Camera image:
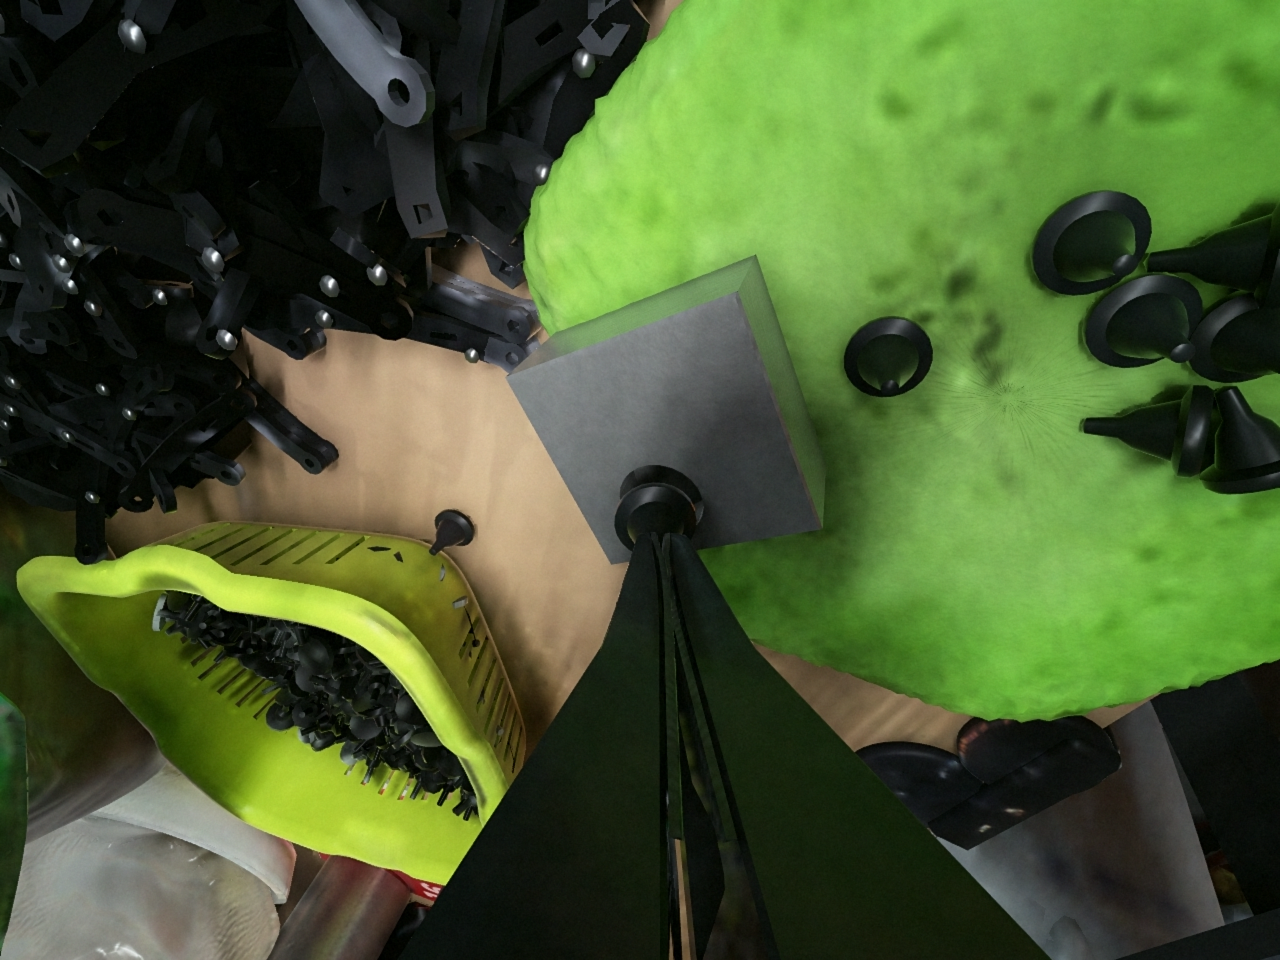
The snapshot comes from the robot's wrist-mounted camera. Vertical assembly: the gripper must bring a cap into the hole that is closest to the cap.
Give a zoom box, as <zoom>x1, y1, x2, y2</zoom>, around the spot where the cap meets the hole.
<zoom>590, 410, 740, 560</zoom>
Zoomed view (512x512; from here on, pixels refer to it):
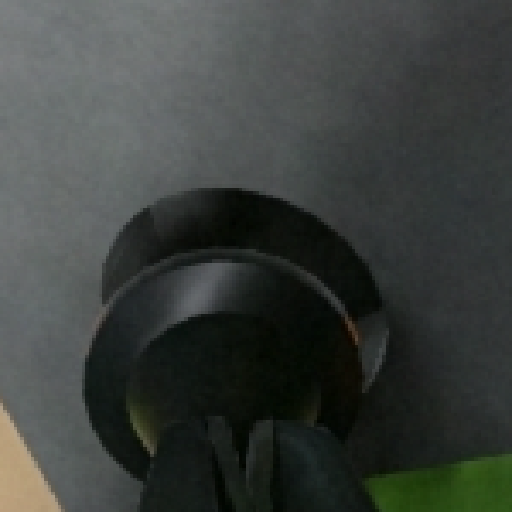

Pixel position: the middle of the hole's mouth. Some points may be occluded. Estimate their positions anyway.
(241, 313)

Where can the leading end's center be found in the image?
(222, 362)

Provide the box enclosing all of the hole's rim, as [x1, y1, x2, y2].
[100, 188, 388, 429]

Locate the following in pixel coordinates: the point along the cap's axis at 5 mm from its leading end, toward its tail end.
(224, 408)

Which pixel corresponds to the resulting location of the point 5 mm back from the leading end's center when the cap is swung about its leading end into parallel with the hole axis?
(198, 416)

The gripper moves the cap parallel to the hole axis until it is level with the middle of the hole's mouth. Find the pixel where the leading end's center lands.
(242, 315)

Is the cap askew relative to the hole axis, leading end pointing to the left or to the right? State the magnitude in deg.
Left, 13°

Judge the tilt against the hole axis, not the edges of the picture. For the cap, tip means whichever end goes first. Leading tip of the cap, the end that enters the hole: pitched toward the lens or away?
Away

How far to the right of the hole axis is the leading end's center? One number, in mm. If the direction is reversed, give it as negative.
0.1
